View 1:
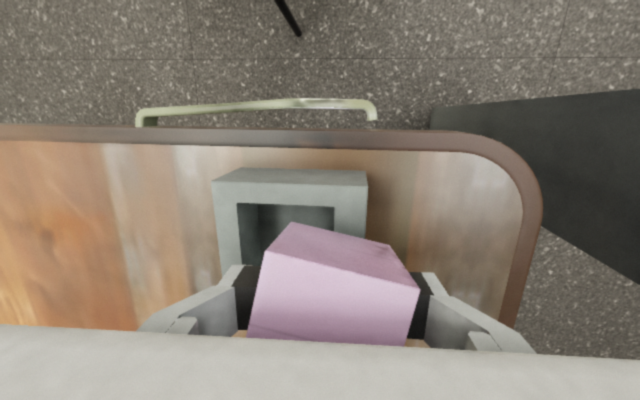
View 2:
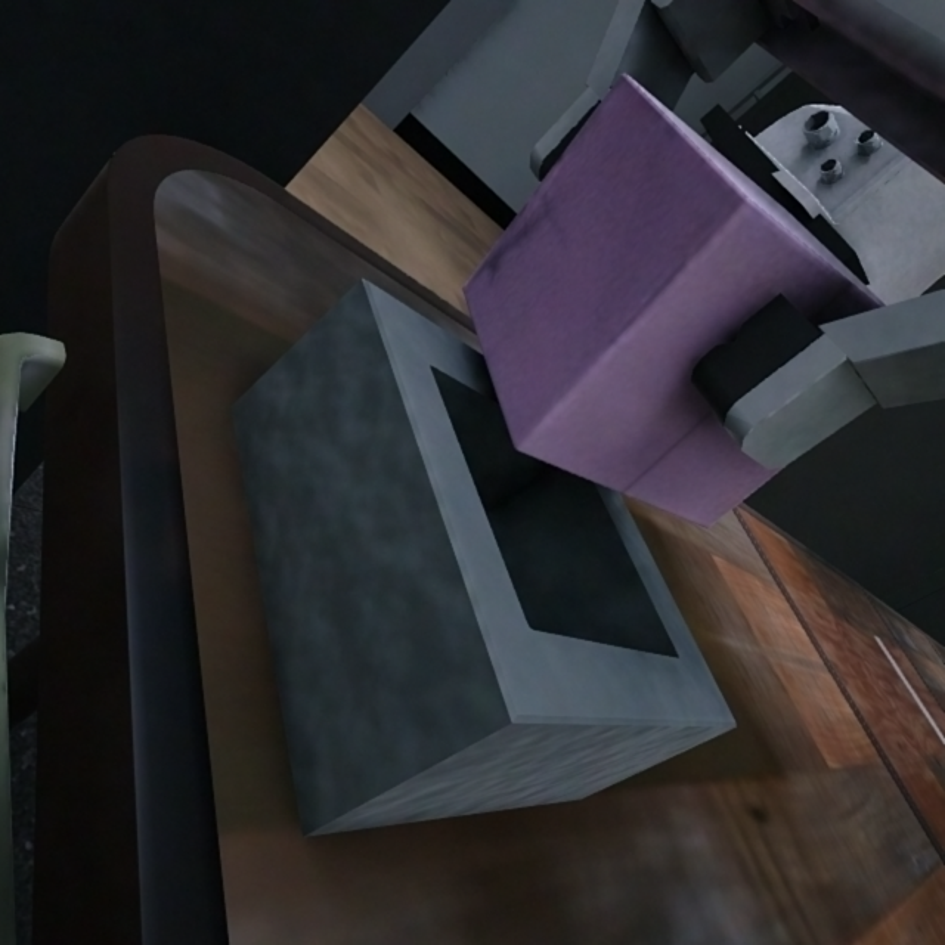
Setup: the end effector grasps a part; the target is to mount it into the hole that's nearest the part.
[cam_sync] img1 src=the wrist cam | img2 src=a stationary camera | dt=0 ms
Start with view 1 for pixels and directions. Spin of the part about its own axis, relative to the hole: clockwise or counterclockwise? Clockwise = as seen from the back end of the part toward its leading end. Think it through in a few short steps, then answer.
Across its leading end, its midline runs from (280, 268) to (377, 292)
Matched to the hole, that would run from (279, 278) to (378, 282)
So it's rolled about 12° clockwise
Final answer: clockwise
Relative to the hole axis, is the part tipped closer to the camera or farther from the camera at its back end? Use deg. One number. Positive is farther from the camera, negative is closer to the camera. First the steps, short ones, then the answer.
Leading end at (328, 280)
30 mm back along its center line: (326, 311)
If it were straight, that would be at (321, 325)
The difference has a component of 13.2 px closer to the camera
At about 2.1 px/mm, that's 13.2 / 2.1 = 6.3 mm
Its back end leans asin(6.3 / 30) = 12° that way, so its leading end points farther from the camera
Final answer: -12
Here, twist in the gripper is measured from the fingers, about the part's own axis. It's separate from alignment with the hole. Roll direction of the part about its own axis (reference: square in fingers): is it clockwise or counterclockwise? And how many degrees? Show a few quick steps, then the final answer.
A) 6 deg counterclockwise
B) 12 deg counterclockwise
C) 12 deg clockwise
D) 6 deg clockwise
Across its leading end, its midline runs from (280, 268) to (377, 292)
Square in the fingers, that would run from (279, 278) to (378, 282)
So it's rolled about 12° clockwise
Final answer: C
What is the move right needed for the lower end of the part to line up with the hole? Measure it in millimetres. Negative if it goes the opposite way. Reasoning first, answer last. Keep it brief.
Leading end at (328, 280), hole at (285, 250)
Gap along the axis ≈ 9.8 mm
Pushed straight in, it lands at (330, 269)
Its miss has a component of 48.1 px right
Scale that way ≈ 1.89 px/mm
Offset = 48.1 / 1.89 = 25.4 mm
Final answer: -25.4
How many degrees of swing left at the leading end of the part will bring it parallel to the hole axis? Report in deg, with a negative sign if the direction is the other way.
0
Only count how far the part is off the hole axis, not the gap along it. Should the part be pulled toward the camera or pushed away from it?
pulled
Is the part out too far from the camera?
Yes
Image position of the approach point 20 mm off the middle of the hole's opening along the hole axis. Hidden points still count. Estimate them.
(275, 270)
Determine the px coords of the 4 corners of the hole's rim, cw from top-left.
(236, 202), (334, 206), (332, 294), (244, 287)
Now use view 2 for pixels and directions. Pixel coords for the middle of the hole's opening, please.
(559, 517)
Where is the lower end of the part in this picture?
(580, 406)
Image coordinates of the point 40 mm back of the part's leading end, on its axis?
(729, 247)
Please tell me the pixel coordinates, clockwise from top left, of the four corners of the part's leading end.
(460, 288), (625, 376), (708, 530), (513, 451)
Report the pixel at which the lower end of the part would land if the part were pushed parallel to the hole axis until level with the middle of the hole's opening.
(543, 434)
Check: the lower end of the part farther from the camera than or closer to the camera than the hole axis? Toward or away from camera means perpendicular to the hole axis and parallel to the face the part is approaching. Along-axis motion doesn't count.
farther
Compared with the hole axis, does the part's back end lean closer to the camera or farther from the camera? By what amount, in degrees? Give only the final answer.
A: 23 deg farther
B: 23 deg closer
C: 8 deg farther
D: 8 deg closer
D
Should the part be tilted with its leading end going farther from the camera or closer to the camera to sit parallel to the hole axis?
closer
